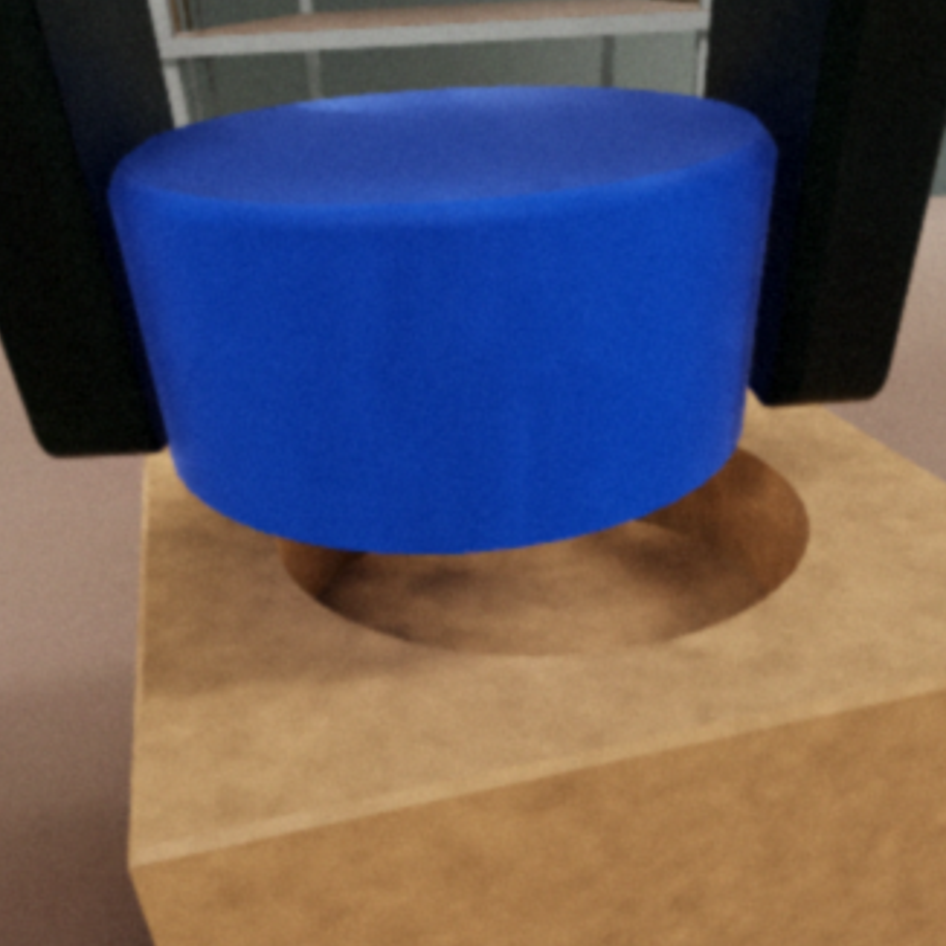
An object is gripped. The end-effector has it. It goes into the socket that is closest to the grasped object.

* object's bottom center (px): [455, 407]
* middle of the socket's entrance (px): [537, 506]
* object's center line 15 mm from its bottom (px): [441, 168]
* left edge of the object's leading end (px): [179, 419]
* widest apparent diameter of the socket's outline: 532 px
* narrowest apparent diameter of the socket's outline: 245 px
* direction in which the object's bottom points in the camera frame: [0.05, 0.81, 0.59]
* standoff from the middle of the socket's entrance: 0.86 cm
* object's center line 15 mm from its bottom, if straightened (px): [442, 166]
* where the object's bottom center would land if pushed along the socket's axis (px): [461, 521]

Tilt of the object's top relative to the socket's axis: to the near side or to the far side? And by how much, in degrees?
near side, 2°

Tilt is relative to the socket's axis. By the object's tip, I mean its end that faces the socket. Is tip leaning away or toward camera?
away

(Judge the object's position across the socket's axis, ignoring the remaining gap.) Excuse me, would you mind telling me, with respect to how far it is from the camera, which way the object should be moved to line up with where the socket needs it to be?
Farther from the camera

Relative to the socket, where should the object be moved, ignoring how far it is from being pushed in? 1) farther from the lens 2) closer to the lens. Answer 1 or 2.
1
